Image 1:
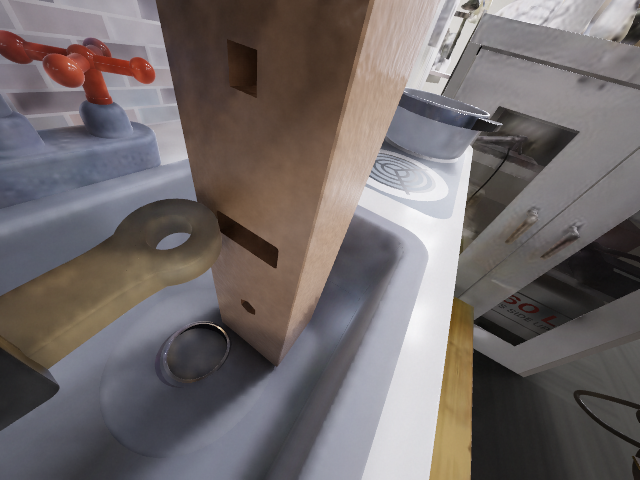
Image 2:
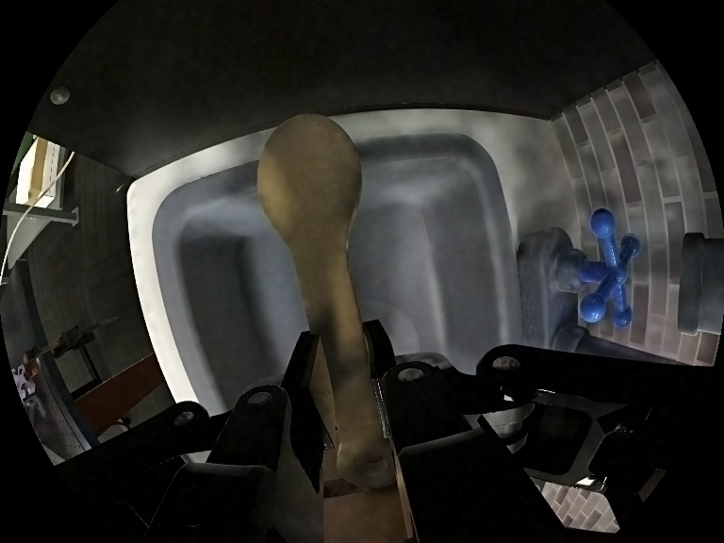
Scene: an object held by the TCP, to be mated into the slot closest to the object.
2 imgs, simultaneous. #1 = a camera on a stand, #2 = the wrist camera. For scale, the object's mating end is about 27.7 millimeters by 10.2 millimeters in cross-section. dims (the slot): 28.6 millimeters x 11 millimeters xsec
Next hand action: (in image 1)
Swing the object's tail end 4 deg up in the image and 7 deg towards the camera, pivoting on its leading end. Turn it 6 deg counterclockwise, as seen from its tail end. Shift the object 13 mm down in the image and 7 mm towards the camera. Then push it straight in.
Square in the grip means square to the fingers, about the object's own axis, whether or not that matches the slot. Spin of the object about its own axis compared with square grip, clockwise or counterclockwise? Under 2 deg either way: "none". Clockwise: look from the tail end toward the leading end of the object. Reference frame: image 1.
clockwise
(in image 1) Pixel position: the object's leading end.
[210, 216]
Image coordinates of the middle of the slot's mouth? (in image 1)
[246, 239]
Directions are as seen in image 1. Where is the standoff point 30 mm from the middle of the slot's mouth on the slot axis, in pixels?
[161, 297]
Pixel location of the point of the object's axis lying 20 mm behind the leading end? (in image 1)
[155, 250]
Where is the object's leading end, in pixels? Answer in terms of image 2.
[378, 481]
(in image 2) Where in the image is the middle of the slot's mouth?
[345, 486]
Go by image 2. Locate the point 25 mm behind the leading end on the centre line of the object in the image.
[366, 439]
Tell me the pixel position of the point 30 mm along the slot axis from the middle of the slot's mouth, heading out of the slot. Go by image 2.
[325, 443]
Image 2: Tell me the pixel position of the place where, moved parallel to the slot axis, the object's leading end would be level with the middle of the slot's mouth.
[379, 484]
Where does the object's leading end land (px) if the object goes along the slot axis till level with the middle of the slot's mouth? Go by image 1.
[215, 213]
